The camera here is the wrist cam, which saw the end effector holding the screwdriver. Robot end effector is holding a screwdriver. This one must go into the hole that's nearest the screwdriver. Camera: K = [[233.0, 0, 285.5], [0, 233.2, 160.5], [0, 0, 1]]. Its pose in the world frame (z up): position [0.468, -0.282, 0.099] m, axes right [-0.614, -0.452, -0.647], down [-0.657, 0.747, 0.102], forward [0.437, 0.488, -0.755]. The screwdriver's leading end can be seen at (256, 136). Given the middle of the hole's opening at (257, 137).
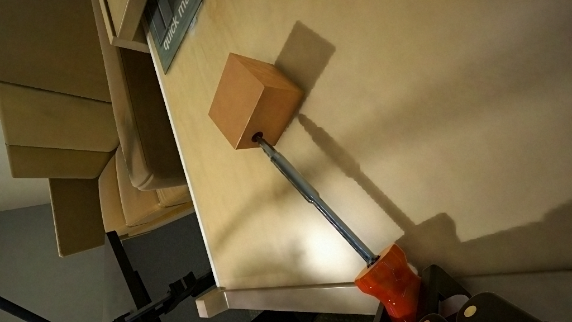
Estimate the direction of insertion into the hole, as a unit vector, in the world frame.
[1.00, -0.03, 0.00]
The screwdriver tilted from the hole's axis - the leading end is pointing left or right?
left
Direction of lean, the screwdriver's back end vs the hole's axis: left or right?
right
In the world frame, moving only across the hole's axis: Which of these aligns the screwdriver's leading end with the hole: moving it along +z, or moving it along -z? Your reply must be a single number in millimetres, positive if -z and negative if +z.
1.5
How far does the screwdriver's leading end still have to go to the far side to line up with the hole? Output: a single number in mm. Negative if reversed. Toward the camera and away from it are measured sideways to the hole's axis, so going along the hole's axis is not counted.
1.7
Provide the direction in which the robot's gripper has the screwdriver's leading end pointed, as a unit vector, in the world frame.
[1.00, -0.01, 0.04]
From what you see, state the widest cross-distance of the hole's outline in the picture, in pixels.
14
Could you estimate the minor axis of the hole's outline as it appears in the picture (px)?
8
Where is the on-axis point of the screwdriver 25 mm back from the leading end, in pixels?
(278, 159)
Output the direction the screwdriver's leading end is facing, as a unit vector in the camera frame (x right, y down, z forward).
[-0.63, -0.66, 0.40]
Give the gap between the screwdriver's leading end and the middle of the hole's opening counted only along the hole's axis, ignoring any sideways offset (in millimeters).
0.4
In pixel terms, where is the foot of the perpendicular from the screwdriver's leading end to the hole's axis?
(257, 137)
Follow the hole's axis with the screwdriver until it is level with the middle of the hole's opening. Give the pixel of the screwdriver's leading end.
(256, 136)
